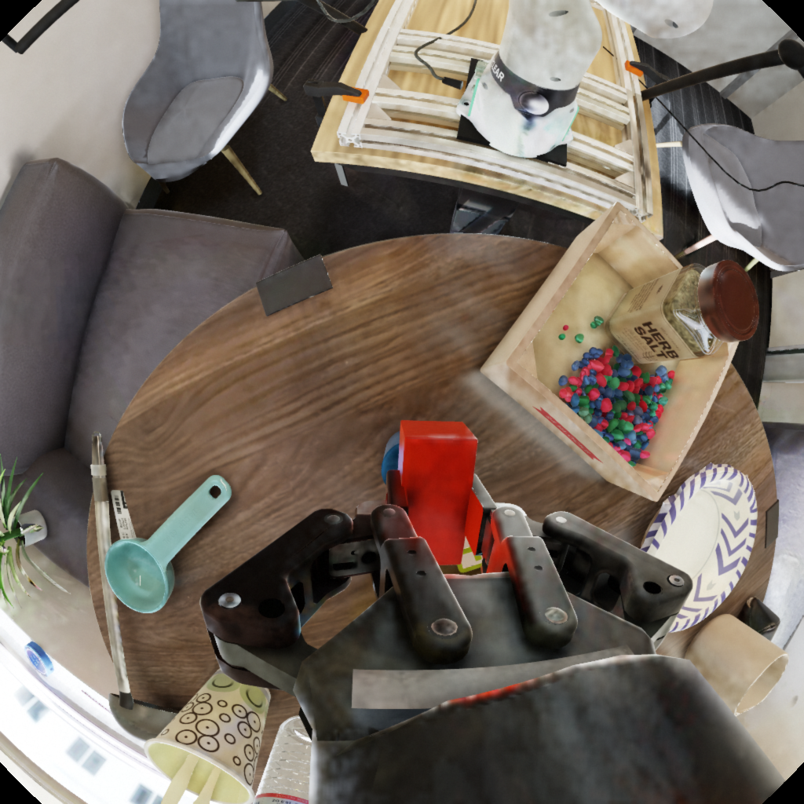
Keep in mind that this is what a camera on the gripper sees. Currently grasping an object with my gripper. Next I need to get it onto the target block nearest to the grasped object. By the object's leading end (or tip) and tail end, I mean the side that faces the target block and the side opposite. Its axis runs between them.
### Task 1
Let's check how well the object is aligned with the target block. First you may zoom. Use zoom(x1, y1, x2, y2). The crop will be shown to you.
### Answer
zoom(320, 380, 520, 580)
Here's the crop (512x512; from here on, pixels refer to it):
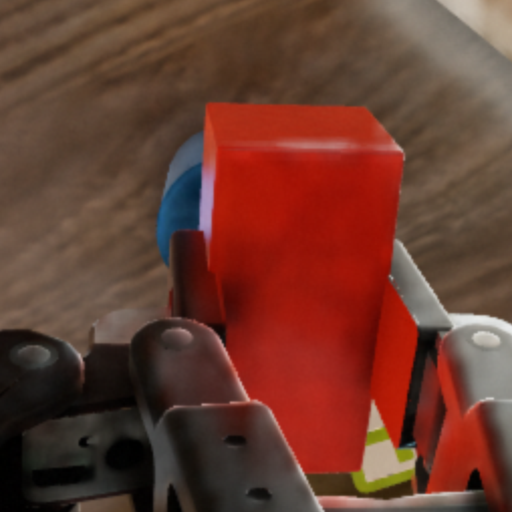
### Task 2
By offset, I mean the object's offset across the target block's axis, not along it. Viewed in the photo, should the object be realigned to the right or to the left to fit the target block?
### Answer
Left
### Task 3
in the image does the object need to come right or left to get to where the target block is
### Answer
left
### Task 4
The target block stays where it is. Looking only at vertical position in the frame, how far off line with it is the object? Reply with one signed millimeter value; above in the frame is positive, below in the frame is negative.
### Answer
-3.5 mm
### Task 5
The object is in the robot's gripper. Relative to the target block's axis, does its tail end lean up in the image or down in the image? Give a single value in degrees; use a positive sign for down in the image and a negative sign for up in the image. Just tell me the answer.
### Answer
9
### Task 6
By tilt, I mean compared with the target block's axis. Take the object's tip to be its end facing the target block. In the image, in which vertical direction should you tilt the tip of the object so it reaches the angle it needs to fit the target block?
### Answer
Down
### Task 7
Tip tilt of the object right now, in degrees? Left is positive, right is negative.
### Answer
+4°
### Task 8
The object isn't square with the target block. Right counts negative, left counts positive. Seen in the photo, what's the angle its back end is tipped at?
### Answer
-4°
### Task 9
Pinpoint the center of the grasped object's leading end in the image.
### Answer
(274, 255)
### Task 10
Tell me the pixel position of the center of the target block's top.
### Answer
(231, 230)
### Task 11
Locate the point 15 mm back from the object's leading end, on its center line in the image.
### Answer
(286, 289)
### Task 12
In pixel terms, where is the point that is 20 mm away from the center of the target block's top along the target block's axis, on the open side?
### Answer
(234, 254)
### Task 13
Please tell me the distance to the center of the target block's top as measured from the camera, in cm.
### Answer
18.7 cm
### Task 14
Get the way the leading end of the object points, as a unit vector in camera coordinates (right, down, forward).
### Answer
[-0.07, -0.20, 0.98]
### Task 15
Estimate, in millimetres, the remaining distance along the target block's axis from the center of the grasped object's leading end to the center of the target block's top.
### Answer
Hard to tell from nearly end-on: about 0 to 18 mm. A side view would help.
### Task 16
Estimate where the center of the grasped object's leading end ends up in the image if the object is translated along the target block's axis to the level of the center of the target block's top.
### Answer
(272, 247)
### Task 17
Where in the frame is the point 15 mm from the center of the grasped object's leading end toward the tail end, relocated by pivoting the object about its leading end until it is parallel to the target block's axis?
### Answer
(280, 276)
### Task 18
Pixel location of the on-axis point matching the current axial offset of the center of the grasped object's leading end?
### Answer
(231, 238)
